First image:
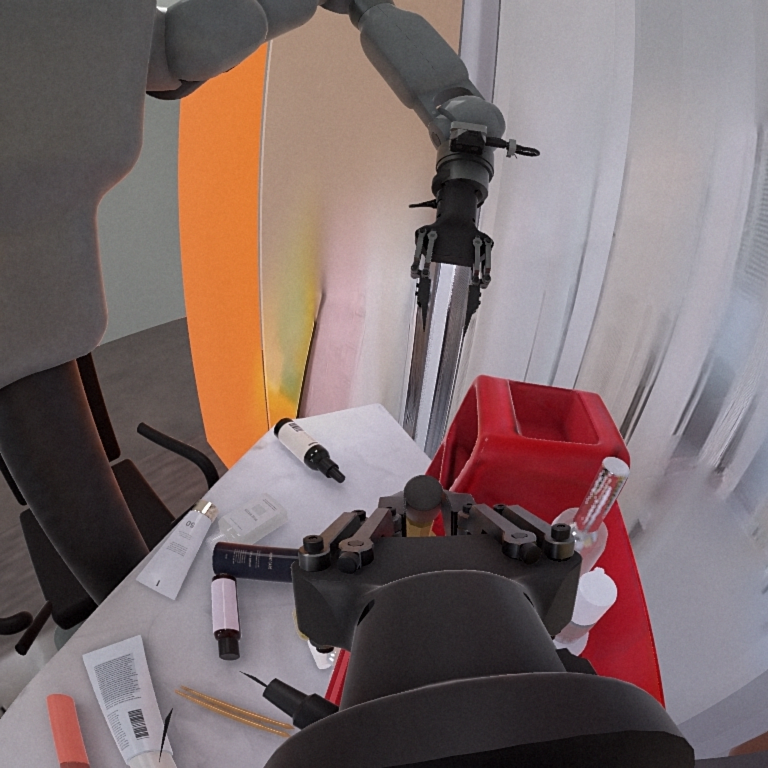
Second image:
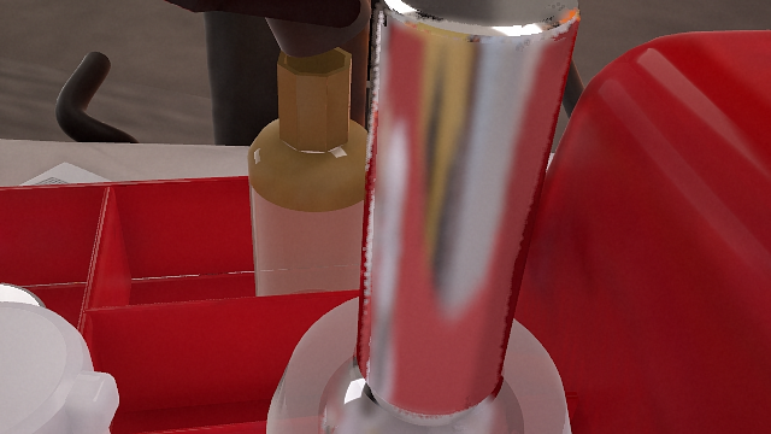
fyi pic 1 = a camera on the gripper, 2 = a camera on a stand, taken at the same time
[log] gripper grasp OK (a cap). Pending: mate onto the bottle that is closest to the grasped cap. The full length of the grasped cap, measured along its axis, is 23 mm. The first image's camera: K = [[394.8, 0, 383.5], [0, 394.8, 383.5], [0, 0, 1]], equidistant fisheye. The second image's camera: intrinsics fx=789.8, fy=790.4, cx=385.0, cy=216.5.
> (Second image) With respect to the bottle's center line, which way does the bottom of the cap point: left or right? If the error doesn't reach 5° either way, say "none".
right
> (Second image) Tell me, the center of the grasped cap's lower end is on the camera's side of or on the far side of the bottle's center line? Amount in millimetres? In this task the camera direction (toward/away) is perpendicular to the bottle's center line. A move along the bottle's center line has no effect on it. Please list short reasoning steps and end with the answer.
The second image: bottom at x=327, y=31, bottle at x=314, y=58
The first image: bottom at x=422, y=506, bottle at x=420, y=517
Let g be the gap along the axis, d the offset away from the second image's camera, and s the offset to the right in the second image
s ≈ 2.8 mm
In the second image it looks 6.0 mm out along the axis: 0.89 g + 0.46 d = 6.0
In the first image it looks 0.0 mm across the axis (right is positive): -1.0 d + 0.1 s = 0.0
Solving: g = 6.6 mm, d = 0.3 mm
Answer: far side, 0.3 mm
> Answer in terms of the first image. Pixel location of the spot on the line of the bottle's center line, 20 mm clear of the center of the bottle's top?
x=424, y=494
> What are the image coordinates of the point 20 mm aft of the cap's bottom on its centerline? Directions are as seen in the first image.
x=423, y=494
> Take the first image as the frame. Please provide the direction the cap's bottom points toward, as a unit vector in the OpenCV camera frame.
[0.06, 0.62, 0.79]
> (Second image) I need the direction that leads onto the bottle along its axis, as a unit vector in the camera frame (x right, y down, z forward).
[-0.06, 0.78, 0.62]
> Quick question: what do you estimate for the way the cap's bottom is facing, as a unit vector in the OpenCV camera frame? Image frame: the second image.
[0.35, 0.72, 0.60]
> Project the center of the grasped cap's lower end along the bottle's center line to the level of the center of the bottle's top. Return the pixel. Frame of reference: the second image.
x=326, y=58
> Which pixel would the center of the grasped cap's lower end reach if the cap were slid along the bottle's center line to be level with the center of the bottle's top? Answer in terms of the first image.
x=420, y=514
